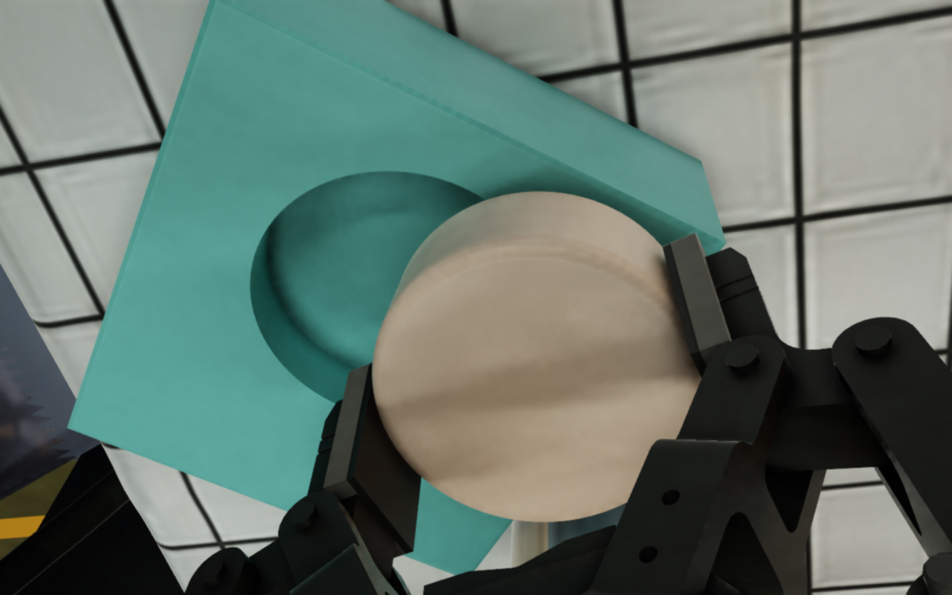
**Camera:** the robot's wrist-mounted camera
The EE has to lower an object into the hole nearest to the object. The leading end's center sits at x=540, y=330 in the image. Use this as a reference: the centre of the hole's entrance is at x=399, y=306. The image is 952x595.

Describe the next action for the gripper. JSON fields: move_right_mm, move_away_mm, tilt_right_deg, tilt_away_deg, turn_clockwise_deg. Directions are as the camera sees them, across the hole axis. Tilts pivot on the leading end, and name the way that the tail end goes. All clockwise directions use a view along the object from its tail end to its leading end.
{"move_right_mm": -31.4, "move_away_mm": 3.6, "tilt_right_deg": 4, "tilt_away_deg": 7, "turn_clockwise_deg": 0}

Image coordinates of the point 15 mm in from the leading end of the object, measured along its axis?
x=536, y=365

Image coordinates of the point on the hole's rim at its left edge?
x=250, y=289

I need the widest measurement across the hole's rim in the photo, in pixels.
302

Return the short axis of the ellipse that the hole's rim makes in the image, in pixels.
246

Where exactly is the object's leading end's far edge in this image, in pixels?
x=520, y=450

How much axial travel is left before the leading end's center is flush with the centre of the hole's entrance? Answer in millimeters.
8 mm

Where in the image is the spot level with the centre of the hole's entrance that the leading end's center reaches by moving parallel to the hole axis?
x=540, y=310

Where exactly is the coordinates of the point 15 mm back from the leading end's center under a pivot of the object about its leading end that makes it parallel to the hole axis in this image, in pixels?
x=540, y=374

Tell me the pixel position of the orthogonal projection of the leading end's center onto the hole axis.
x=394, y=326

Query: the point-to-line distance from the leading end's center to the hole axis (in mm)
32
